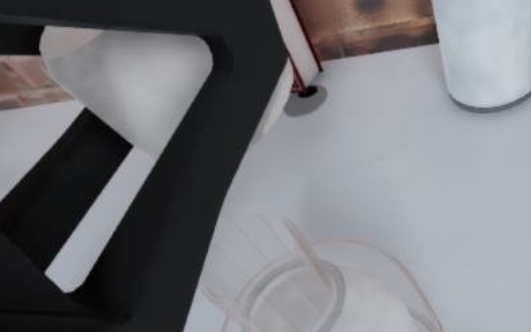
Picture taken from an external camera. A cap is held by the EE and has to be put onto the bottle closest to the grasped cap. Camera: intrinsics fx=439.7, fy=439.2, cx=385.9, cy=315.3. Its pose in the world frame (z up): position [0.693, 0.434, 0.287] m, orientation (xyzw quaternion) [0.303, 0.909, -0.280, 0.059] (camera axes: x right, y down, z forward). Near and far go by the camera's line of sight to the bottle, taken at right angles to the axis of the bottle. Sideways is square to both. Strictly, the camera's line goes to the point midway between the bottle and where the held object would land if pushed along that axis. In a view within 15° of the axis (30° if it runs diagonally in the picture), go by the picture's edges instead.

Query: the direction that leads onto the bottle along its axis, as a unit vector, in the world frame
[0.00, 0.00, -1.00]

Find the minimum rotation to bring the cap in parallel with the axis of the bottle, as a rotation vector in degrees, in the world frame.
[0, -9, 0]

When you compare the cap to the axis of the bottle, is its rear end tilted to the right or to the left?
left

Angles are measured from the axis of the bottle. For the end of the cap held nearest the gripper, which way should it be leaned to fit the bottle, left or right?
right

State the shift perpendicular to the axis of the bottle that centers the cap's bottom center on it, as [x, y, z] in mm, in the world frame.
[17.7, 6.0, 0.0]

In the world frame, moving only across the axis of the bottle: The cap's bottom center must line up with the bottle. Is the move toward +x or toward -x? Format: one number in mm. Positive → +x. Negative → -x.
17.7

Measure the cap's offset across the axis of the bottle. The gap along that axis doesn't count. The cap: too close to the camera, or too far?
Too far

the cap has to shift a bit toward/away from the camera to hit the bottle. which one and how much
toward, 5.1 mm
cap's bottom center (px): [224, 112]
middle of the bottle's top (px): [247, 256]
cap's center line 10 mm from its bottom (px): [190, 76]
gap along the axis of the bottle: 32.8 mm
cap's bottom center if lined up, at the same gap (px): [166, 168]
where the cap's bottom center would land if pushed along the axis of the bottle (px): [290, 209]
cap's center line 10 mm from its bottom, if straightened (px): [196, 71]
